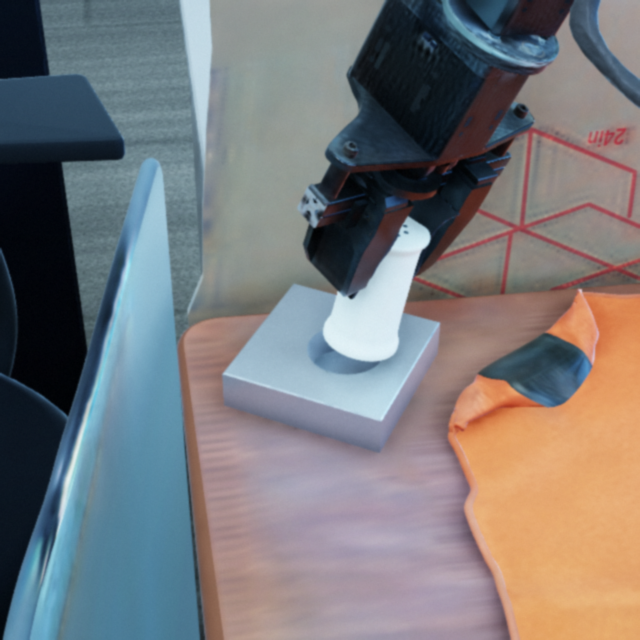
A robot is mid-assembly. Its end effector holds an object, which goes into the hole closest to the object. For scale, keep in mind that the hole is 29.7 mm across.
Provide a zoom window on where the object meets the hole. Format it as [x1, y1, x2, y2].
[270, 220, 480, 430]
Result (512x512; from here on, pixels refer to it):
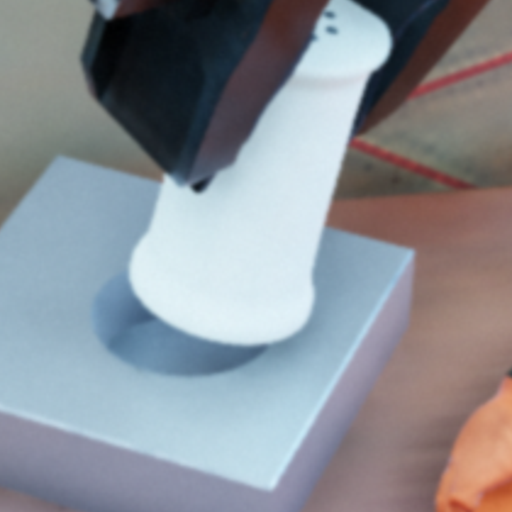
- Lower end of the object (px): (219, 292)
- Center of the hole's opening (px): (185, 315)
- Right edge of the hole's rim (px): (280, 318)
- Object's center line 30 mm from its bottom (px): (263, 128)
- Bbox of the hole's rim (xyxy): [91, 257, 280, 376]
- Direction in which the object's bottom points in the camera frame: [-0.20, 0.82, 0.53]
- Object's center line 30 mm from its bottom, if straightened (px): (224, 133)
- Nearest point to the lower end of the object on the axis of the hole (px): (186, 277)
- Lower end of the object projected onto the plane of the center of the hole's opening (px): (217, 331)

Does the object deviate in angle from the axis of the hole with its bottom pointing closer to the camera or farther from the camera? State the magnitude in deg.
Closer, 5°

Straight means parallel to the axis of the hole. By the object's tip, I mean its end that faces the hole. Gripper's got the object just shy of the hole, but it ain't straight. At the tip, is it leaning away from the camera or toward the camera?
Toward

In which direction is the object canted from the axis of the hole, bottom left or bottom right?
Left

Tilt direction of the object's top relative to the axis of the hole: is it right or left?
Right

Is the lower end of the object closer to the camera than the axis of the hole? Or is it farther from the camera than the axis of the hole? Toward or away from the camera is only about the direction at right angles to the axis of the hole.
Closer
